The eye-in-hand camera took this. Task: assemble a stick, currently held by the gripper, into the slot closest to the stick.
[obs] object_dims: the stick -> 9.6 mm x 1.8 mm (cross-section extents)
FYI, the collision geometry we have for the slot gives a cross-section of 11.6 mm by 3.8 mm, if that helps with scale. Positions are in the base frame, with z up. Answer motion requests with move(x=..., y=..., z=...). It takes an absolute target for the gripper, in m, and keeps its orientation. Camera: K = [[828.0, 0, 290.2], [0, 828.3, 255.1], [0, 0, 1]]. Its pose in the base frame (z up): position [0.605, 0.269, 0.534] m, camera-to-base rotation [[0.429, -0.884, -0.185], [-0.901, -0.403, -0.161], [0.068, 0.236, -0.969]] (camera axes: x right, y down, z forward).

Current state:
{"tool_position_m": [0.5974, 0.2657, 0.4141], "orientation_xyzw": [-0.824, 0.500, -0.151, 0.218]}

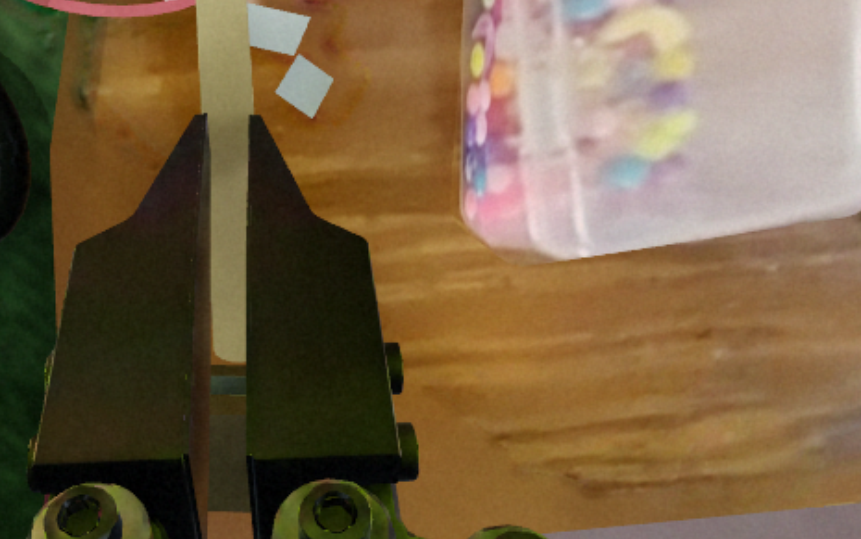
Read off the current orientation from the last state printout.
[-0.824, 0.500, -0.151, 0.218]
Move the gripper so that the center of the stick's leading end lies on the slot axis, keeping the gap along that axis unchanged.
move(x=0.5940, y=0.2690, z=0.4166)
